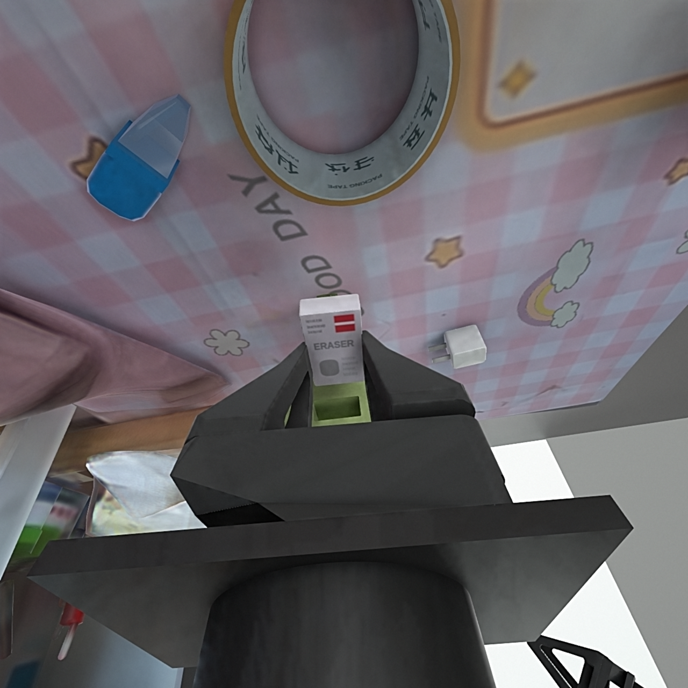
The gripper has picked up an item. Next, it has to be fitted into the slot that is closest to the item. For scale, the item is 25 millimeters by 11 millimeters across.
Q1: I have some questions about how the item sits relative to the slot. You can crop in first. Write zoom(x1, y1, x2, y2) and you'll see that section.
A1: zoom(230, 280, 420, 470)
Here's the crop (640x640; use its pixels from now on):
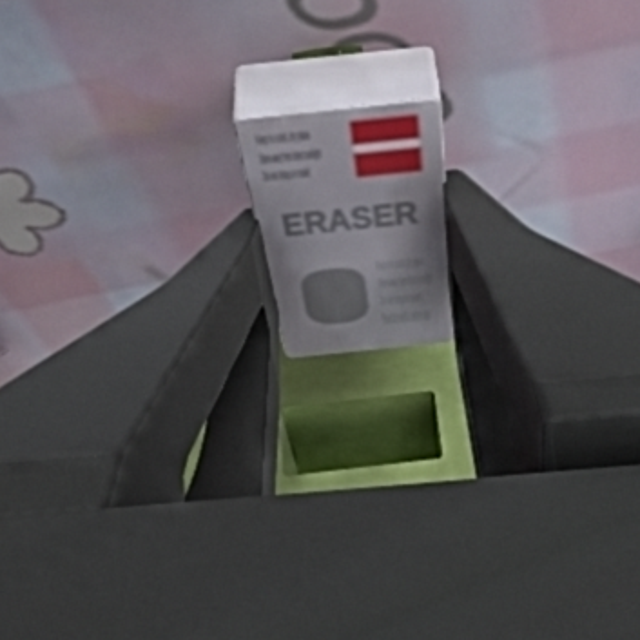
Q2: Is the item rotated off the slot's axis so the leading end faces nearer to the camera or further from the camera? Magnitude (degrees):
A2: Nearer, 7°
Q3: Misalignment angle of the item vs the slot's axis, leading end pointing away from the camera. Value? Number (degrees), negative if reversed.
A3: -7
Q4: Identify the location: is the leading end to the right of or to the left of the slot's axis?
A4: Right
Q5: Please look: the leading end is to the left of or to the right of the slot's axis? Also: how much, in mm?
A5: Right, 4 mm
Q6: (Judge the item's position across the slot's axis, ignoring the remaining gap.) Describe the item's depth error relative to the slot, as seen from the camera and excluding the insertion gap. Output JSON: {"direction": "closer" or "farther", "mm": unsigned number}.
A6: {"direction": "farther", "mm": 1}
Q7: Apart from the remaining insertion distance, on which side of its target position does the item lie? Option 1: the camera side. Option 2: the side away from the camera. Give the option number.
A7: 2
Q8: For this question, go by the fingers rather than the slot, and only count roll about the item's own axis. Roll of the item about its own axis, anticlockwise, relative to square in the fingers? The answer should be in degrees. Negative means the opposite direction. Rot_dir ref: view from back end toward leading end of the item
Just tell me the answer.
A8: 1
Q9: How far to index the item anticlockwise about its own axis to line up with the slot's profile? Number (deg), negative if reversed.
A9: 1
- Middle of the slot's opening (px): x=360, y=432
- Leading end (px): x=368, y=323
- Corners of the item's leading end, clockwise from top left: x=285, y=304, x=447, y=287, x=455, y=343, x=285, y=360
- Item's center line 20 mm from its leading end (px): x=355, y=230
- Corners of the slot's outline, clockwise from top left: x=280, y=407, x=434, y=390, x=443, y=458, x=282, y=476
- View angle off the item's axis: 40°
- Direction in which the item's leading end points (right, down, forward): [0.08, 0.71, 0.70]
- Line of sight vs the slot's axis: 28°
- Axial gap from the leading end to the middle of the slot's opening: 32 mm
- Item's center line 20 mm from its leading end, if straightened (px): x=357, y=243
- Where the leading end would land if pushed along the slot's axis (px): x=382, y=424
